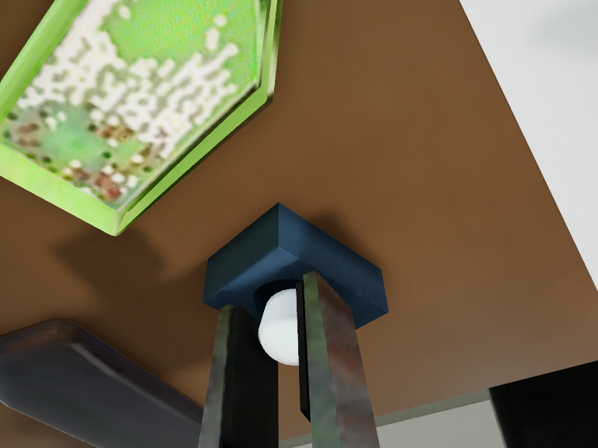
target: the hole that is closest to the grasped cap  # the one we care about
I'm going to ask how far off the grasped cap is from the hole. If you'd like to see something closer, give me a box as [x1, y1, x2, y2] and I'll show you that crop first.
[240, 250, 410, 420]
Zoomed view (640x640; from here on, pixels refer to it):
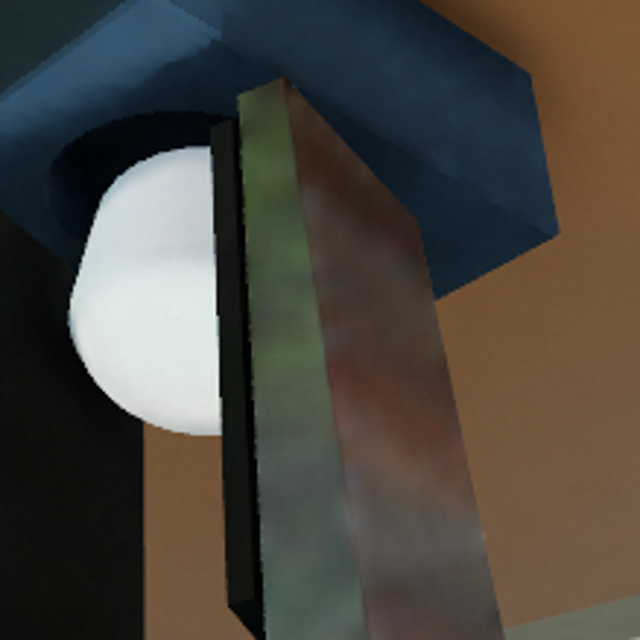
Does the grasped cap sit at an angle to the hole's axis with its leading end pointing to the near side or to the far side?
Far side
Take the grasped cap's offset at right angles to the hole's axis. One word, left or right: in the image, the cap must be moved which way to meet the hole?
left
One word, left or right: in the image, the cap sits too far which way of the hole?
right
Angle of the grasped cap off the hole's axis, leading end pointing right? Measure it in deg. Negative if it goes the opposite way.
9
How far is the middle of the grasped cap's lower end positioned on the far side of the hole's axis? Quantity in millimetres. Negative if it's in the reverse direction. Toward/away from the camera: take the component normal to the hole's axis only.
-0.3
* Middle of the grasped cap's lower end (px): (216,246)
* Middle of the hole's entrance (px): (176,191)
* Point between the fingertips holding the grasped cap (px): (174,230)
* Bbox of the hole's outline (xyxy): [44, 111, 306, 263]
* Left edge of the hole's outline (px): (44,194)
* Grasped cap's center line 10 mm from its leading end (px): (200,326)
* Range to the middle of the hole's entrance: 16.6 cm
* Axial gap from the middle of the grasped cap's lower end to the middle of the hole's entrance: 6.2 mm
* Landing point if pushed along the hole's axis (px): (214,188)
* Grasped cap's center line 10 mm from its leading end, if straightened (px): (219,348)
